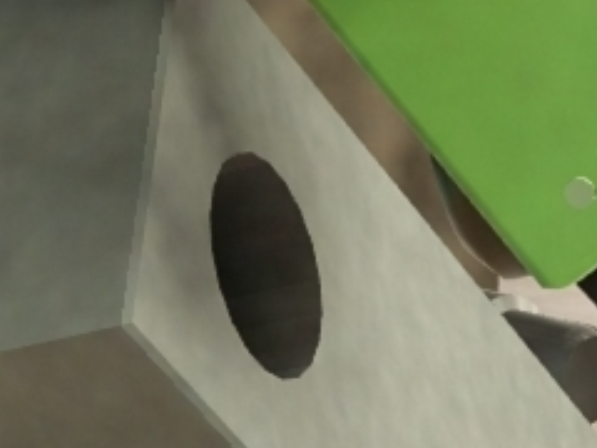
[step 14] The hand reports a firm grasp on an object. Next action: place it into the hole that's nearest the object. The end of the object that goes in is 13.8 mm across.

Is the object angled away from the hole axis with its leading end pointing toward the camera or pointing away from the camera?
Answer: toward
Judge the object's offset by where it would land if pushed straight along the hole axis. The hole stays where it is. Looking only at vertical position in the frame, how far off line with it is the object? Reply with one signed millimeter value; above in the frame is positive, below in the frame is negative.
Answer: +3 mm
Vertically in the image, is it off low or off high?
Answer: High
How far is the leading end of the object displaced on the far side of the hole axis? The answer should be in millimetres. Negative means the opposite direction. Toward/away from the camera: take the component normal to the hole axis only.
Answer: -9
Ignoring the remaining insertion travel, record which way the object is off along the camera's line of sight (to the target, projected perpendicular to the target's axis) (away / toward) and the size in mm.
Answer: Toward, 9 mm
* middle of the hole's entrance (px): [267, 265]
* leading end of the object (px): [456, 175]
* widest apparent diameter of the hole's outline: 232 px
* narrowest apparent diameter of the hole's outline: 100 px
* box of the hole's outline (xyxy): [210, 152, 322, 379]
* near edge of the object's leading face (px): [428, 181]
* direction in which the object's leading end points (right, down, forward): [-0.86, 0.23, 0.45]
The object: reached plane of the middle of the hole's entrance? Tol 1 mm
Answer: no
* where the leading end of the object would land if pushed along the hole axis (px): [194, 236]
